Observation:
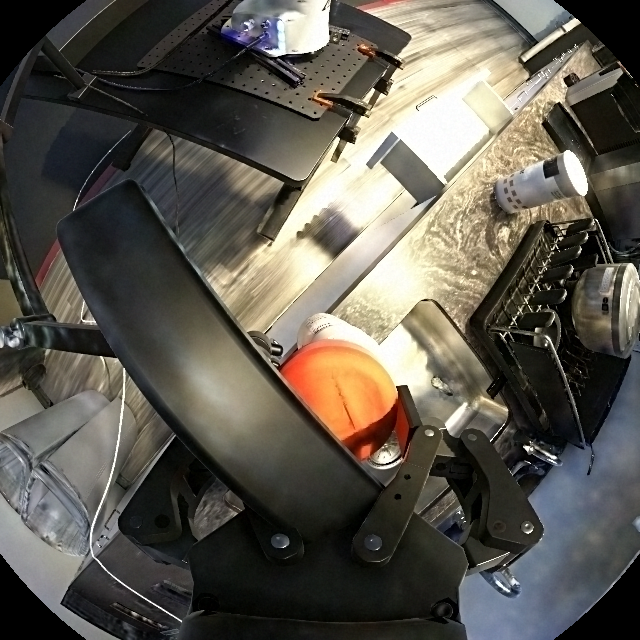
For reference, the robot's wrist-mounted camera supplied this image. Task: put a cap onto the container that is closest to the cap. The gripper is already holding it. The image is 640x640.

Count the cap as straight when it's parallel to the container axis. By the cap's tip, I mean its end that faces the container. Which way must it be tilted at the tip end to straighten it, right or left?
left
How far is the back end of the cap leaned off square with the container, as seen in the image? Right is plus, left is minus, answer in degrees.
-12°
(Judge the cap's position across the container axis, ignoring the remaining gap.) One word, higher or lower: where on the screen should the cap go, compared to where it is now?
lower
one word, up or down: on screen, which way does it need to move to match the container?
down
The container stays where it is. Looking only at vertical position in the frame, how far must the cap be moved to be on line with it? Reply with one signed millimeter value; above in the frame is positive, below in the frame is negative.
-1.5 mm
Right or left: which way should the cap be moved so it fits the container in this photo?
right
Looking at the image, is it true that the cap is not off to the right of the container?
Yes
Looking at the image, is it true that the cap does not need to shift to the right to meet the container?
No
